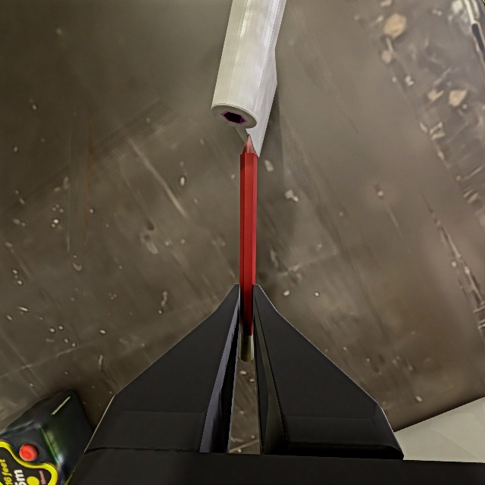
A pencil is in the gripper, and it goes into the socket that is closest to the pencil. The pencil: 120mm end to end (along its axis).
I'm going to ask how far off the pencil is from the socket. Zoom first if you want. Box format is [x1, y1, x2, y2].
[180, 90, 290, 200]
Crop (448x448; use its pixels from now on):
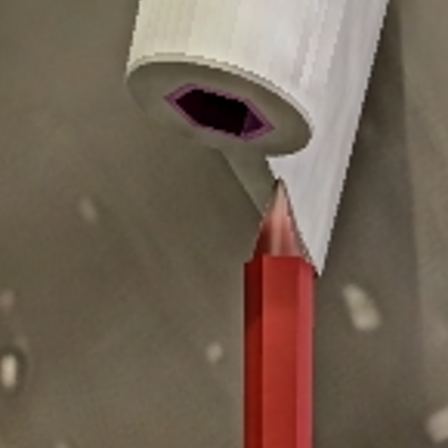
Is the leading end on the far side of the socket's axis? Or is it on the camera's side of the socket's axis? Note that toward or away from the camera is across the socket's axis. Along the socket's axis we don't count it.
far side
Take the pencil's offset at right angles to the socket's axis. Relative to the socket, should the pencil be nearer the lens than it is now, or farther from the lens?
Nearer
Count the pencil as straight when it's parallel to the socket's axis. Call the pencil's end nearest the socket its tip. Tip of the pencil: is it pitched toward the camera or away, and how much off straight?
Away, 3°
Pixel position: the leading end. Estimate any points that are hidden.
(279, 176)
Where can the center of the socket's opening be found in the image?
(219, 113)
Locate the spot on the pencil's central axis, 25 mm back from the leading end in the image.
(277, 391)
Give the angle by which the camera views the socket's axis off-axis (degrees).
69°
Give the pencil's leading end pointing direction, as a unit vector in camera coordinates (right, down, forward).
[0.01, -0.99, -0.13]
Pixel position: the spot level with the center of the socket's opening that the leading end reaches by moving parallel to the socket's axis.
(285, 154)
